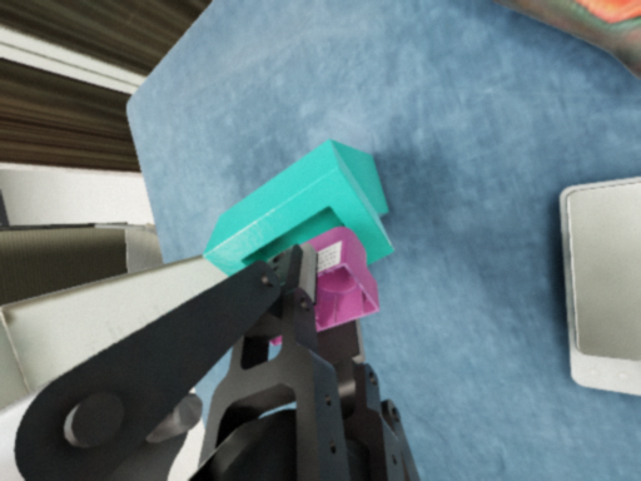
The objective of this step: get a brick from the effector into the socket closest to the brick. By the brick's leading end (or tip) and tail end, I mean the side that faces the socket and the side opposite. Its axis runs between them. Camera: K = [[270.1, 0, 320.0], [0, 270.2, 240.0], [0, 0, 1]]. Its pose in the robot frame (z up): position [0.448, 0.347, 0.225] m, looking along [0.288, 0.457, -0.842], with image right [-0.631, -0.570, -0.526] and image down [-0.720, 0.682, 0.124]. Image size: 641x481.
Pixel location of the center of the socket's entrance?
x=299, y=252
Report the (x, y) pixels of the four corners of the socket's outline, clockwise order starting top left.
x=239, y=260, x=329, y=205, x=359, y=244, x=275, y=290
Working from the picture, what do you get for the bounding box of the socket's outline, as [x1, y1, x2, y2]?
[239, 205, 359, 290]
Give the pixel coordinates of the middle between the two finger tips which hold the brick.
x=316, y=289
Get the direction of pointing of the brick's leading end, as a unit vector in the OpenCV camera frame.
[0.11, -0.55, 0.83]
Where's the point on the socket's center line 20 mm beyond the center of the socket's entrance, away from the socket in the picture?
x=299, y=276
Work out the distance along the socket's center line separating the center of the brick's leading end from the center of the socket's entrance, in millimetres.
6.2 mm
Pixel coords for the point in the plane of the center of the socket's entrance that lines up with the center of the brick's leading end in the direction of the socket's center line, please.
x=314, y=254
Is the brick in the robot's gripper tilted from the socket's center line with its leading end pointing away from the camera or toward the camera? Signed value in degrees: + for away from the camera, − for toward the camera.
3
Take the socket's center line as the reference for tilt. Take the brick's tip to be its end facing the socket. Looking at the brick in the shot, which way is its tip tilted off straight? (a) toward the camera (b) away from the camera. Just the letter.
b
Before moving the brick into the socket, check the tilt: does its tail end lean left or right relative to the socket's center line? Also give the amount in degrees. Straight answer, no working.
Left, 10°
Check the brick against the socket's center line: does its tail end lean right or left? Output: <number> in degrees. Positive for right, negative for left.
-10
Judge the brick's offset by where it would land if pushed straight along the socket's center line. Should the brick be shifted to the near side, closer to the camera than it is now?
Yes
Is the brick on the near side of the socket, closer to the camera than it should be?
No
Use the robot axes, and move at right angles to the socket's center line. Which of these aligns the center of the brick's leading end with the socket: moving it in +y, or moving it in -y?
+y
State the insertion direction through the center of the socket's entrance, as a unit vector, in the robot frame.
[0.70, 0.00, -0.71]
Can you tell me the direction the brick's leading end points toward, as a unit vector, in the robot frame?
[0.57, -0.06, -0.82]
